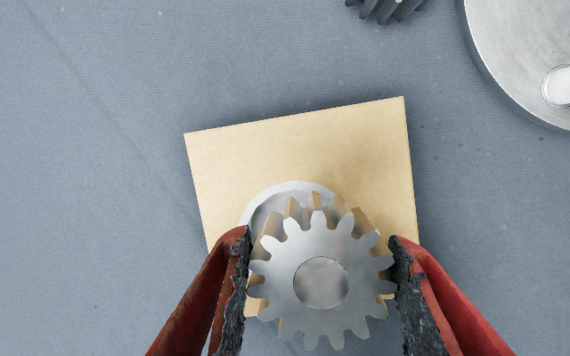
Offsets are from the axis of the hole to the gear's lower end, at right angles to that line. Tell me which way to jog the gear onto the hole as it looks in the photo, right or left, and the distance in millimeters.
Left, 7 millimeters
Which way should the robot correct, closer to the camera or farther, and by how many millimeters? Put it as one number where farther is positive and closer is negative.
+4 mm
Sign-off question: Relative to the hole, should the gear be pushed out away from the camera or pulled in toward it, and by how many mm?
Out away from the camera, 4 mm
